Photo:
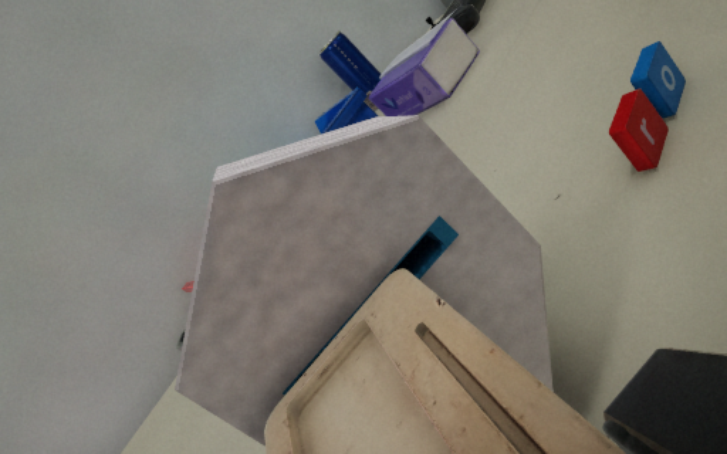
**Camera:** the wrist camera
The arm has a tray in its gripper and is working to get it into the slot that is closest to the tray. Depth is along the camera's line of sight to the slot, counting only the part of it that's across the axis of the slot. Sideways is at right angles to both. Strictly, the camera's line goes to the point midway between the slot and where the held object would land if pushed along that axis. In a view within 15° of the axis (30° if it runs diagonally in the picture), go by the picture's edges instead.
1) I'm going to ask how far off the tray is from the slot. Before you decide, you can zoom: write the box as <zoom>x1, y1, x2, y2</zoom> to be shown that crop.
<zoom>150, 104, 500, 454</zoom>
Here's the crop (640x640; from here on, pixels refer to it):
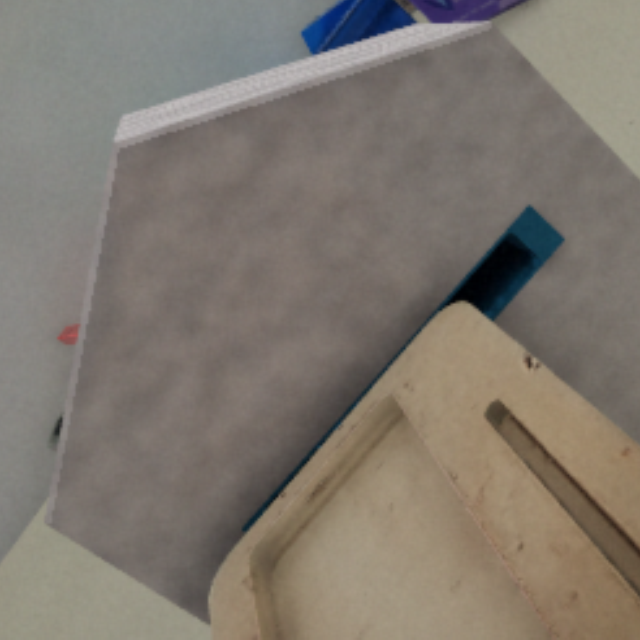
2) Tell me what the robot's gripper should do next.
Move the tray 13.9 mm to the right and 2.0 mm nearer to the camera. Then guide it straight in.
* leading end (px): (347, 447)
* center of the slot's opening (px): (405, 382)
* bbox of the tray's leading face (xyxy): [216, 303, 475, 589]
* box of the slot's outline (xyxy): [265, 230, 541, 532]
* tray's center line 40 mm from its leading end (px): (411, 587)
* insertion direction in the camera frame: [-0.26, -0.21, 0.94]
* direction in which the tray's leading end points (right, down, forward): [-0.24, -0.19, 0.95]
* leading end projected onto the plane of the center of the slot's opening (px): (341, 434)
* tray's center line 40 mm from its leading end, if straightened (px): (416, 590)
